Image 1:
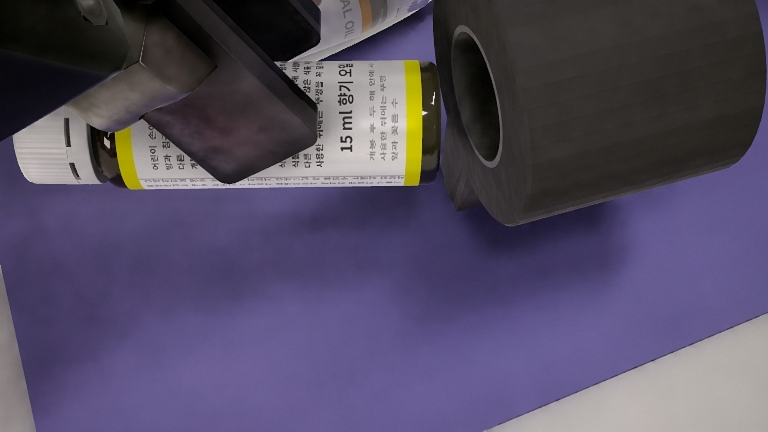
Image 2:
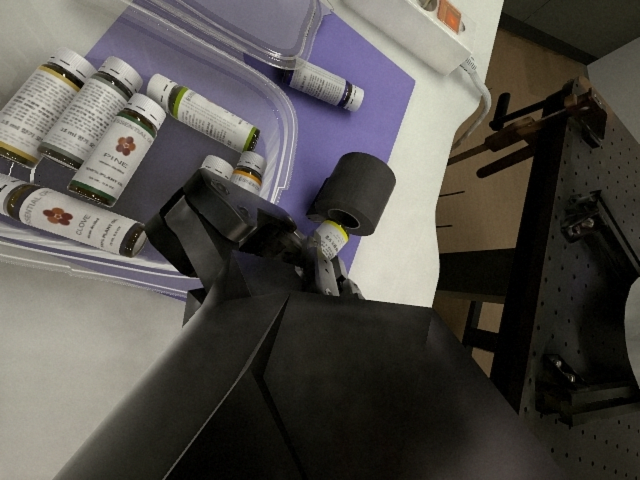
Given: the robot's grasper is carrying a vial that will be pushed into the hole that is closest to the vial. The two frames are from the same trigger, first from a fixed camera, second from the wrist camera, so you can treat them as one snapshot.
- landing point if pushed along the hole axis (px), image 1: [475, 113]
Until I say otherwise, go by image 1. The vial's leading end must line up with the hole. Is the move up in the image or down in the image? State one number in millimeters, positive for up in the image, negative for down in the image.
+3.0
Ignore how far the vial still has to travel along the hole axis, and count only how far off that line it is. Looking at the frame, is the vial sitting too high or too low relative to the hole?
Too low
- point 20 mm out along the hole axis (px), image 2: [332, 240]
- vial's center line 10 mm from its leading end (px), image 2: [330, 237]
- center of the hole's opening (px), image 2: [343, 219]
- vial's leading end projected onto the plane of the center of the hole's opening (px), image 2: [342, 220]
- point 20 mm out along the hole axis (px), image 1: [375, 121]
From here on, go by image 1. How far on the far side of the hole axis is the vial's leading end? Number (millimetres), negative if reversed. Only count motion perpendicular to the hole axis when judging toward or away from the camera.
+2.1
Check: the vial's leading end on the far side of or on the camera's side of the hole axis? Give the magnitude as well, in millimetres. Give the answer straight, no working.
2.1 mm to the far side
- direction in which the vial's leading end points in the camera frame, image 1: [1.00, -0.01, 0.04]
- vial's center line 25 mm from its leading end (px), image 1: [306, 123]
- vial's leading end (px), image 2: [337, 228]
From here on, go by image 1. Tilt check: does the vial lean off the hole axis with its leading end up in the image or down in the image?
down
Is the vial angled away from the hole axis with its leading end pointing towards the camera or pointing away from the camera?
towards
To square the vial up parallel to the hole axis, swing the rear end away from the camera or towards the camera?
towards
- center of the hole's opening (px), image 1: [475, 97]
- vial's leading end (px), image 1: [436, 123]
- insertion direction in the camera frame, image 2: [0.44, -0.85, 0.29]
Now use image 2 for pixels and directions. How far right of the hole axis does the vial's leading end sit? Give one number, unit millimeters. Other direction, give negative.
-0.5
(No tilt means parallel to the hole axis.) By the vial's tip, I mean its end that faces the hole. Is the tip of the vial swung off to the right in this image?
Yes.
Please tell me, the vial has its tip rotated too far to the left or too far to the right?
Too far to the right.
